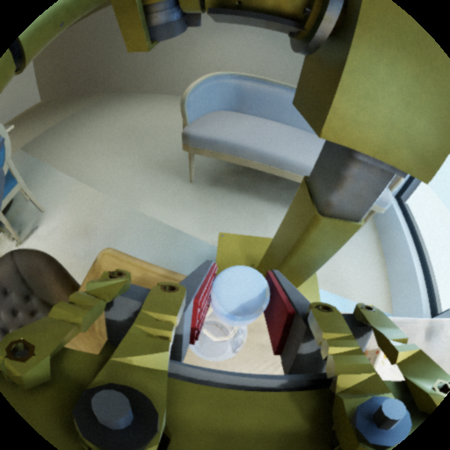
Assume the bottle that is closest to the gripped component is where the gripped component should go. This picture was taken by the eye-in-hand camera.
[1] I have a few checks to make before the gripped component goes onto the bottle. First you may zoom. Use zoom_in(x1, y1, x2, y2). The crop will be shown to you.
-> zoom_in(180, 250, 280, 350)
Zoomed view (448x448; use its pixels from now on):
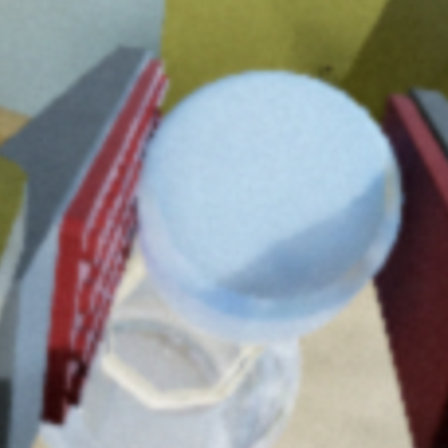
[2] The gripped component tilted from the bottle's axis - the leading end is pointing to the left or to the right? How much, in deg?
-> right, 5 degrees
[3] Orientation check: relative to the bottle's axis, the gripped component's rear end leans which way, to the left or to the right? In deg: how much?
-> left, 5 degrees
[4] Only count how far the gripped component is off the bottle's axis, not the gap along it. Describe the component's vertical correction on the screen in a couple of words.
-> Move it down
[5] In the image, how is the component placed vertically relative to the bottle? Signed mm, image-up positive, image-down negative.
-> +9.6 mm
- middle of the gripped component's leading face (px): x=256, y=233
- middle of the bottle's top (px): x=183, y=319
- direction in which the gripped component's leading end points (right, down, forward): [-0.03, 0.60, 0.80]
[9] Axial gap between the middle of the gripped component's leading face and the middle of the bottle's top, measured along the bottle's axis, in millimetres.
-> Unclear from nearly end-on: probably 12 to 26 mm. A look from the side would settle it.
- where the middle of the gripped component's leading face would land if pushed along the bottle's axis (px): x=238, y=261
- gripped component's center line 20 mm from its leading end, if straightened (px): x=284, y=189
